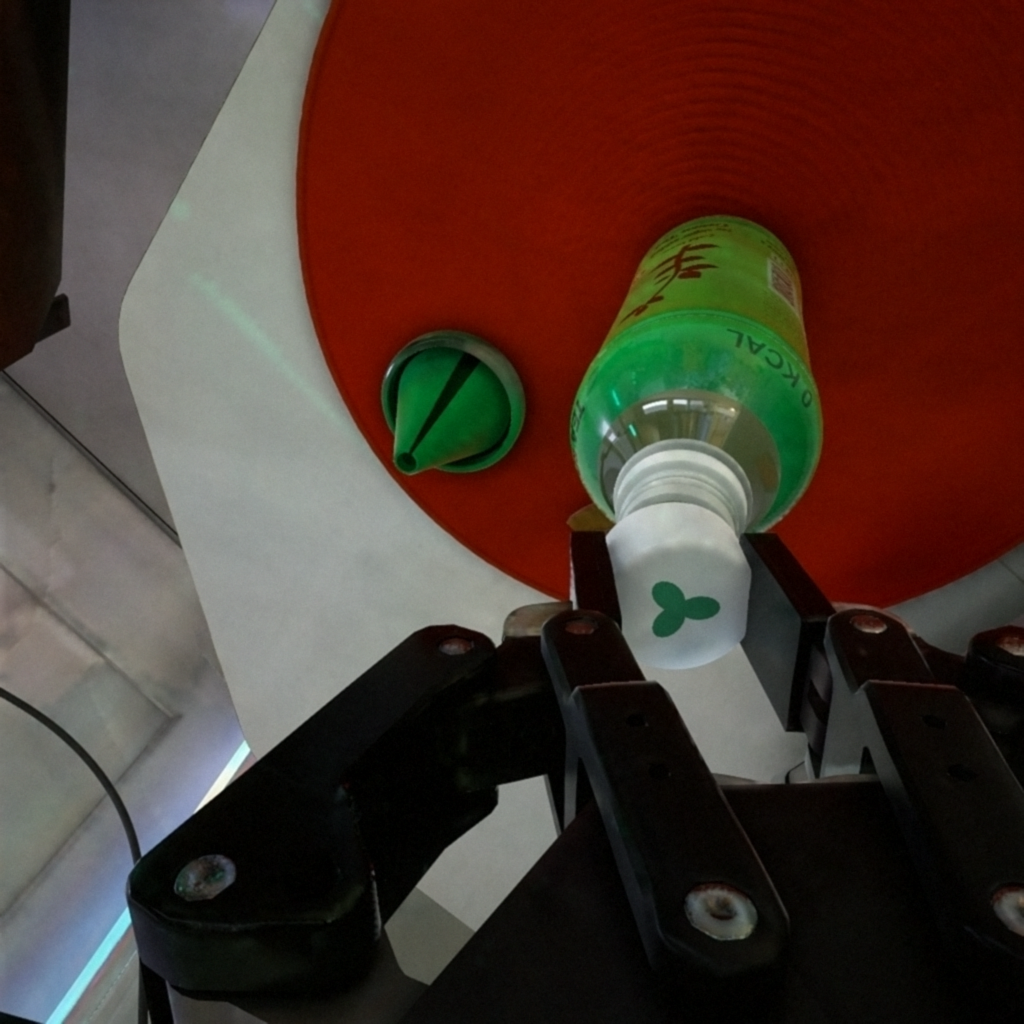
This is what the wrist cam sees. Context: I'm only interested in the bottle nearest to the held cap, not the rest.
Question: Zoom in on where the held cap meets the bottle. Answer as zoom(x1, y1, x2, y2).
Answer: zoom(500, 430, 770, 700)
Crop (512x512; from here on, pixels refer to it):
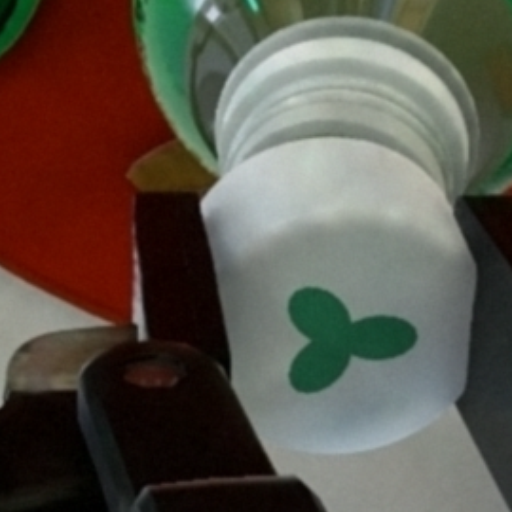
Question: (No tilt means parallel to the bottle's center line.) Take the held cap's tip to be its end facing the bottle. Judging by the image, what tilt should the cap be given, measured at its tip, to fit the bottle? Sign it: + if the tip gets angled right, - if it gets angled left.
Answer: 13°
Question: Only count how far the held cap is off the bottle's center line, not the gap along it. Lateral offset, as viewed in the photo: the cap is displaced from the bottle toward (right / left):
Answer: Left
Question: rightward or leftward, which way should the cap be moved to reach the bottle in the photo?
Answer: rightward
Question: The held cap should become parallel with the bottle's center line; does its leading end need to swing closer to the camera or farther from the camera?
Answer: Closer
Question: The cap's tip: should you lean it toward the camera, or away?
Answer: toward
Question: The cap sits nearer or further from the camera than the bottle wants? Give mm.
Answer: Nearer, 1.5 mm.
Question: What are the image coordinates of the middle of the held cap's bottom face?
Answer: [318, 257]
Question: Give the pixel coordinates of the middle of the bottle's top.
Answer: [331, 214]
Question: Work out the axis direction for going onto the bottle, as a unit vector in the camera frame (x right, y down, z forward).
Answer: [0.24, -0.49, 0.84]
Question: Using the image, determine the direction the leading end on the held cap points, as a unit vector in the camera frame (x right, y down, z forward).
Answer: [0.01, -0.45, 0.89]
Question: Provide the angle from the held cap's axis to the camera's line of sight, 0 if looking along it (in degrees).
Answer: 32 degrees
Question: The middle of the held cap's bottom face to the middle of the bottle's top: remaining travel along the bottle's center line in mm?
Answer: 11.5 mm
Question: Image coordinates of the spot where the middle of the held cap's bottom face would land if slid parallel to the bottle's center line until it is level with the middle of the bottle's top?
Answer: [327, 203]
